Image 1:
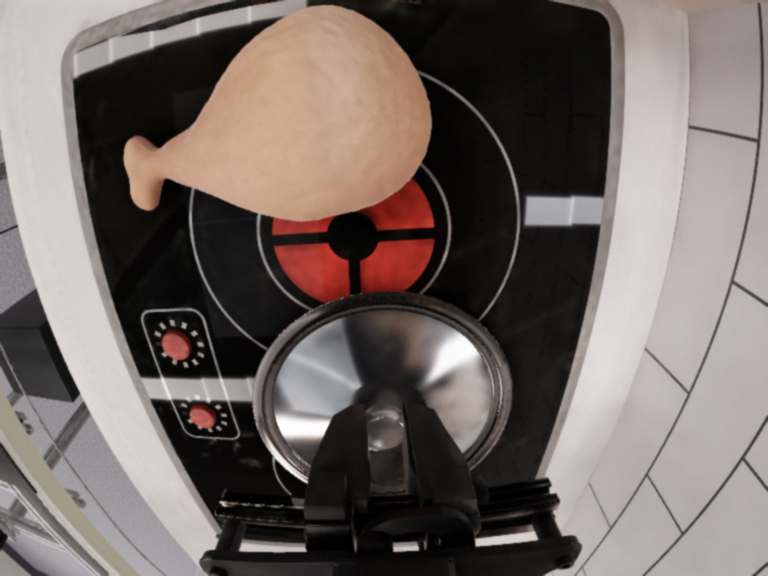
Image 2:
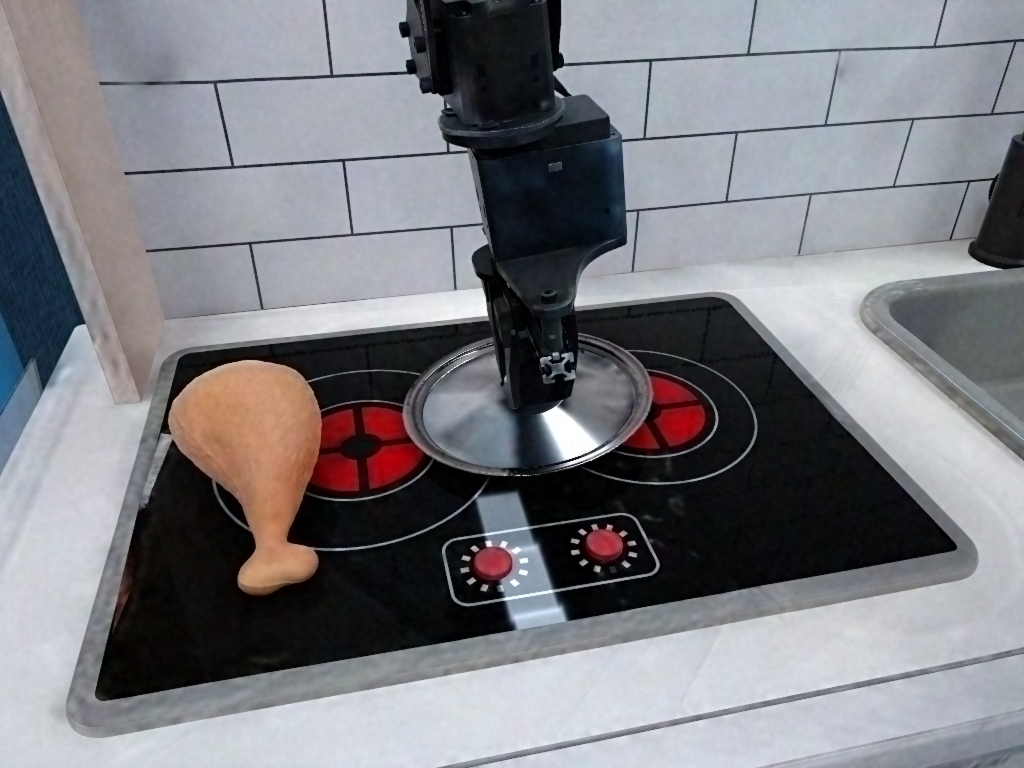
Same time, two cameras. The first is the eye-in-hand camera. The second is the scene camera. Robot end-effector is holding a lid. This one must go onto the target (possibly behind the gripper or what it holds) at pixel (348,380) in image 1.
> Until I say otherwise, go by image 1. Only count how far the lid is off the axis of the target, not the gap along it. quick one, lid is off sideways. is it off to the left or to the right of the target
to the right

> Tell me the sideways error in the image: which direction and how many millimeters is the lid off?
Right, 13.6 mm

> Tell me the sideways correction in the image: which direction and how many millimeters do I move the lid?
Left, 13.6 mm

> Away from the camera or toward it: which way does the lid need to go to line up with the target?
toward

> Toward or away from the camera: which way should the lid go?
Toward the camera

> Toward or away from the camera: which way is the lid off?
Away from the camera

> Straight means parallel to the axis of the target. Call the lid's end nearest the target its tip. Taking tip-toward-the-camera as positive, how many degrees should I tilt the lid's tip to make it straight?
6 degrees

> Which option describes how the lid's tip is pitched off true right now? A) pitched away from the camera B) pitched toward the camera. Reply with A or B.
A

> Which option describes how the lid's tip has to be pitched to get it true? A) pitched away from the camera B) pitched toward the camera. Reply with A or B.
B
